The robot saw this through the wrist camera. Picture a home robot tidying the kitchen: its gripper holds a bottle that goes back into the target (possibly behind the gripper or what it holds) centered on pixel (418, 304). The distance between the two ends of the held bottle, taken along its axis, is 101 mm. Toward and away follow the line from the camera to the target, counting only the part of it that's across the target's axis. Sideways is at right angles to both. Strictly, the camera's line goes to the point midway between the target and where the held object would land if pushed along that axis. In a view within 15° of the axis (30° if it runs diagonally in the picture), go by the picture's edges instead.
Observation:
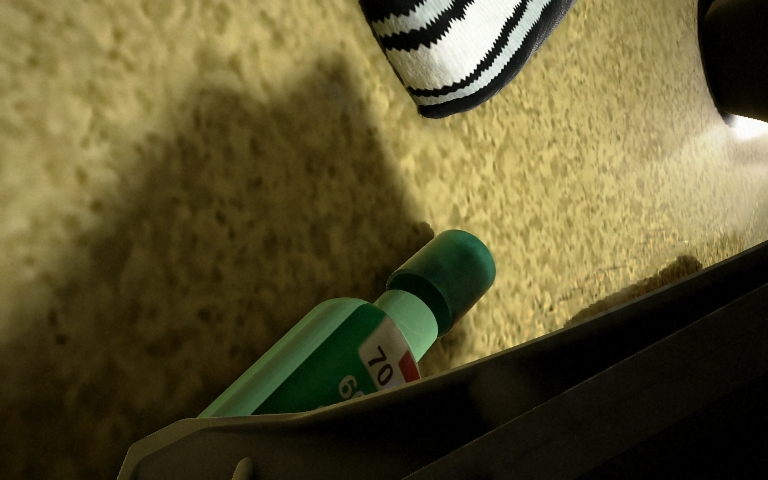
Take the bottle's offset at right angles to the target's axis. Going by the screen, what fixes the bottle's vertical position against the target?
Bring it higher

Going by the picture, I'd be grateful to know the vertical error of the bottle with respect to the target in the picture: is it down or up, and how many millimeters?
Down, 0.7 mm

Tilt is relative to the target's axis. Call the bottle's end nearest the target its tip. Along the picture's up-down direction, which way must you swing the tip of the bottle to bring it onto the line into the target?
Downward

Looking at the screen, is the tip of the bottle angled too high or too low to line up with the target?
Too high

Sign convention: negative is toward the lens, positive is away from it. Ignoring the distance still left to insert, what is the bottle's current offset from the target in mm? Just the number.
1.9
